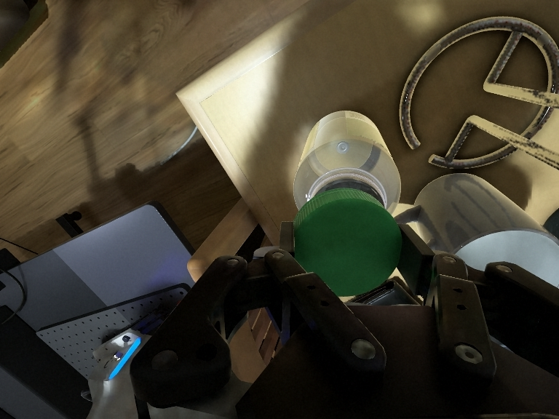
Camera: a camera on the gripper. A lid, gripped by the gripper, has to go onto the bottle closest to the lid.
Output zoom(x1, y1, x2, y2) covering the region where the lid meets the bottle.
zoom(240, 140, 420, 320)
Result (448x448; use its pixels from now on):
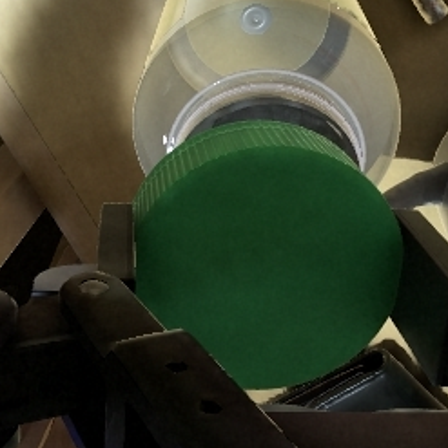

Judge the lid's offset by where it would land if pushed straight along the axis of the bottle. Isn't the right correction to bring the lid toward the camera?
Yes

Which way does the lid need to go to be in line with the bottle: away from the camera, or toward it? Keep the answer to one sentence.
It needs to go toward the camera.

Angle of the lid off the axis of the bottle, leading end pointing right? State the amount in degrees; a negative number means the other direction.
-10

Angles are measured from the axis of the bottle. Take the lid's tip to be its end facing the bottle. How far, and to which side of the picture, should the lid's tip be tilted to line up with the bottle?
10° to the right

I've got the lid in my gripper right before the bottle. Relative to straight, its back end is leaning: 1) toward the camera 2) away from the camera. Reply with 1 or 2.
1

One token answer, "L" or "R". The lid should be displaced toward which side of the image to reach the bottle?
R

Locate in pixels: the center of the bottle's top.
(264, 181)

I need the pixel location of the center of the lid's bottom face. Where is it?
(250, 239)

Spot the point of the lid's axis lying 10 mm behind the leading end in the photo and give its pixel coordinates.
(257, 258)

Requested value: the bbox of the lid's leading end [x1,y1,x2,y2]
[125, 120, 376, 345]

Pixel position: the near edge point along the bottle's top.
(262, 95)

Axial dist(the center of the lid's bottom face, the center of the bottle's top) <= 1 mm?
No

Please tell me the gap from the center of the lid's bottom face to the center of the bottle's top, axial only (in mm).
26

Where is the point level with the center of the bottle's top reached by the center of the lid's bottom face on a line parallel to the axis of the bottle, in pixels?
(249, 186)

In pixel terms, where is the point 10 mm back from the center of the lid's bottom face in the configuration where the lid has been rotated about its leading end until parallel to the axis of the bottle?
(250, 263)
